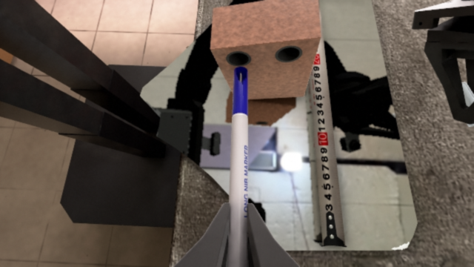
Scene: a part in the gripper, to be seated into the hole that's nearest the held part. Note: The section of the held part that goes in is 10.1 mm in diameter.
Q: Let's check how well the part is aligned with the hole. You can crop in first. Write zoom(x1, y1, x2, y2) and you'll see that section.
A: zoom(190, 20, 290, 120)
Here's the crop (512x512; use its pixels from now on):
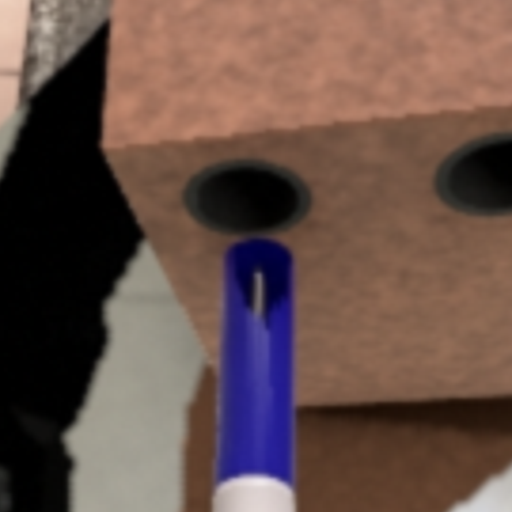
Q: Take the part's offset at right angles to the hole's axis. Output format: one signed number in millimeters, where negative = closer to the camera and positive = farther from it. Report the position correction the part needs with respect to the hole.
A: 2.1
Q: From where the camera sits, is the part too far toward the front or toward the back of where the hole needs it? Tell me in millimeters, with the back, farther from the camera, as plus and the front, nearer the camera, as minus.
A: -2.1 mm
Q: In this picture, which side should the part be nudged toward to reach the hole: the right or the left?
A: It should be nudged toward the left.
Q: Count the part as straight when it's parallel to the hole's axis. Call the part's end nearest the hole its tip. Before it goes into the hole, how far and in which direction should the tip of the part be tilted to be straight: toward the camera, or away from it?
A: 11° toward the camera
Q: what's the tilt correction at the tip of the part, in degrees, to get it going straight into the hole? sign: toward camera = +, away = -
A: +11°
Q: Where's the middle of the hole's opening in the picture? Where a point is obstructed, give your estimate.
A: (247, 200)
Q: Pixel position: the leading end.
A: (258, 261)
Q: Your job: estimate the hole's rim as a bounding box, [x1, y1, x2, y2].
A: [195, 167, 299, 231]
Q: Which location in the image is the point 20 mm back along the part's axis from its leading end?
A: (256, 376)
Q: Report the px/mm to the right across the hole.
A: 6.7
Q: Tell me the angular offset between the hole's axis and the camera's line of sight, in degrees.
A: 55
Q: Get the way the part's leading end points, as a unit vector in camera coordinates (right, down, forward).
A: [0.02, -0.91, 0.42]
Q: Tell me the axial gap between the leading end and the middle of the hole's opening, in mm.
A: 11.3
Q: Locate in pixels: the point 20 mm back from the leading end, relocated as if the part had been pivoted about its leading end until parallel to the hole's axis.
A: (254, 390)
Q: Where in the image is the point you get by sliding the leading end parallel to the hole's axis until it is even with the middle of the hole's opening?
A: (260, 192)
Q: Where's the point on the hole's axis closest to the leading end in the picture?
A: (244, 269)
